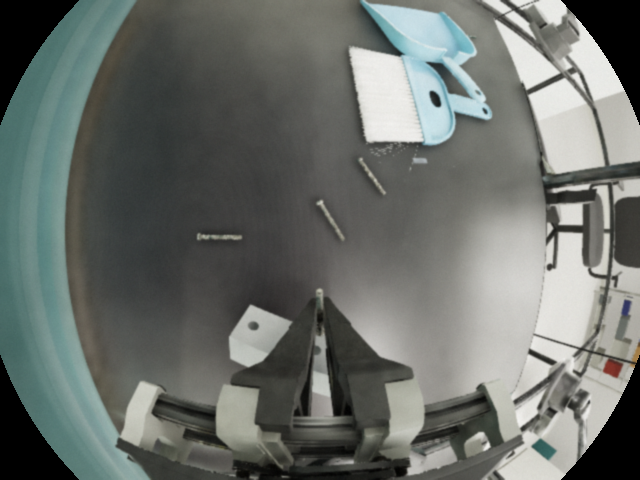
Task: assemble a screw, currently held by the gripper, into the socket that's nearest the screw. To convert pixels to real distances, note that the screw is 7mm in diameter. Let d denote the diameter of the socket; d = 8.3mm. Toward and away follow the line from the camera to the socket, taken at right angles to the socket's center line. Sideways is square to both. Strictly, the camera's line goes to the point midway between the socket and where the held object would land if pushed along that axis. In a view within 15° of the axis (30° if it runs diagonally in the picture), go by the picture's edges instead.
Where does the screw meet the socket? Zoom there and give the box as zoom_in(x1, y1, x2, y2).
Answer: zoom_in(280, 280, 380, 380)
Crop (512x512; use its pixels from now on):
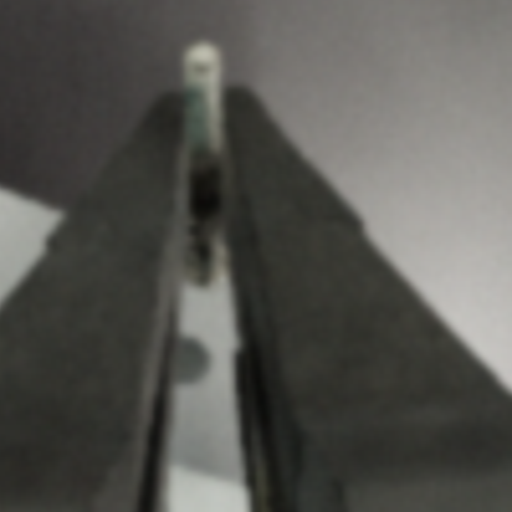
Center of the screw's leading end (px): (206, 273)
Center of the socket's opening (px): (183, 359)
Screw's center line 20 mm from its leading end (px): (204, 182)
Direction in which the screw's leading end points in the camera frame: [0.01, 0.84, 0.55]
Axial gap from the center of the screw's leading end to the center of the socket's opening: 15.3 mm
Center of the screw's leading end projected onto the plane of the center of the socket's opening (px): (179, 332)
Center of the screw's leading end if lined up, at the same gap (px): (211, 301)

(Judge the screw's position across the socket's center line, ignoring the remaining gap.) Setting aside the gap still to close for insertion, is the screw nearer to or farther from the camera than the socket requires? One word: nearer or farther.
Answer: farther

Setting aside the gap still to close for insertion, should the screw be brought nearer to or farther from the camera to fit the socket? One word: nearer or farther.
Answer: nearer

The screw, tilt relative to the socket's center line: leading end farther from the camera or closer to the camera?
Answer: Farther

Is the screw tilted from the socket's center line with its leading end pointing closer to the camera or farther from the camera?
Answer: Farther

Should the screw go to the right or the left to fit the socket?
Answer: It should go to the right.

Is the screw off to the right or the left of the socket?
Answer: It's off to the left.

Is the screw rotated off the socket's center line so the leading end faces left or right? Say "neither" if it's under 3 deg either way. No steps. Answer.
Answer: Right

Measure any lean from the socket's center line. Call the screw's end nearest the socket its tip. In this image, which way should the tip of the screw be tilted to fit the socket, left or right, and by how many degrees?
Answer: Left, 14 degrees
